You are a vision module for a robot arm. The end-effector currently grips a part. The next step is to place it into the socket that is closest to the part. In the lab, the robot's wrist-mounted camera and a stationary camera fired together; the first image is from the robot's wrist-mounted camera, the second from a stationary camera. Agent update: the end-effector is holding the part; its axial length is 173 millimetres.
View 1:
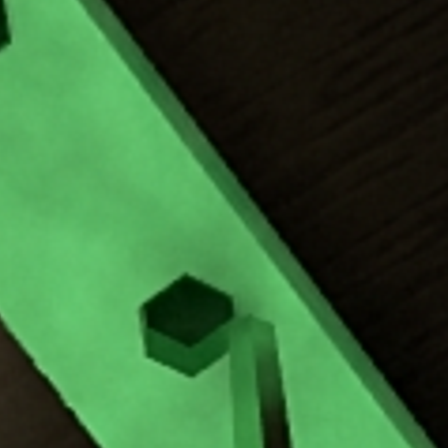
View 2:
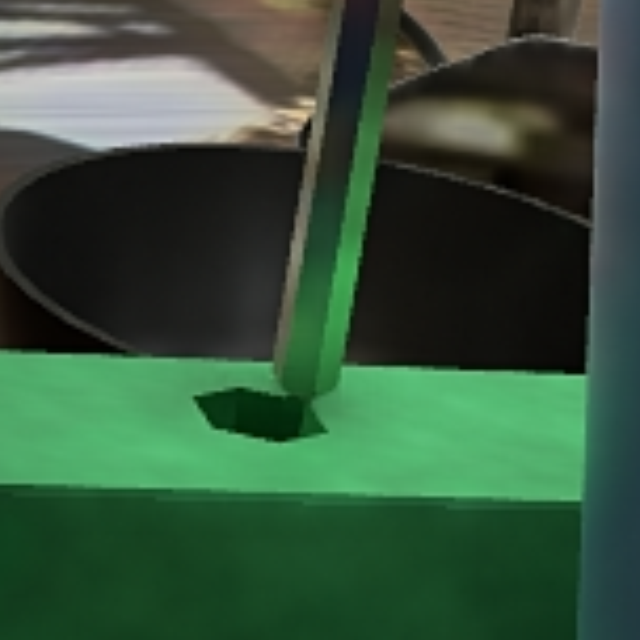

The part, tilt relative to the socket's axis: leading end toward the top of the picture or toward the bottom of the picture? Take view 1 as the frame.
Down
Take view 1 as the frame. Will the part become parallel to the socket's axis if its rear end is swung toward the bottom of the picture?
Yes
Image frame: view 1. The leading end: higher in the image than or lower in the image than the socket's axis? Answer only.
Lower
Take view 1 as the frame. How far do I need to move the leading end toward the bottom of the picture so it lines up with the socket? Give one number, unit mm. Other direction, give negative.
-1.2
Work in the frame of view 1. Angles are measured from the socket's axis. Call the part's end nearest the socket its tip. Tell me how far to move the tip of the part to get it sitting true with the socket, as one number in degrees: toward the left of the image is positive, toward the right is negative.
-2°
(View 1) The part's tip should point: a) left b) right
b
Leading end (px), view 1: [251, 338]
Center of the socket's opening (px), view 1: [188, 326]
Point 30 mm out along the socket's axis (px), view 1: [190, 407]
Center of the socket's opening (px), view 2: [259, 414]
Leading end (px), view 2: [303, 389]
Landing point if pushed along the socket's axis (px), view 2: [302, 394]
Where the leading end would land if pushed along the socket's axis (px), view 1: [251, 337]
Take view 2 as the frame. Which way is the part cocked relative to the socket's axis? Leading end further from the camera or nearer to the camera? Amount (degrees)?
2° nearer
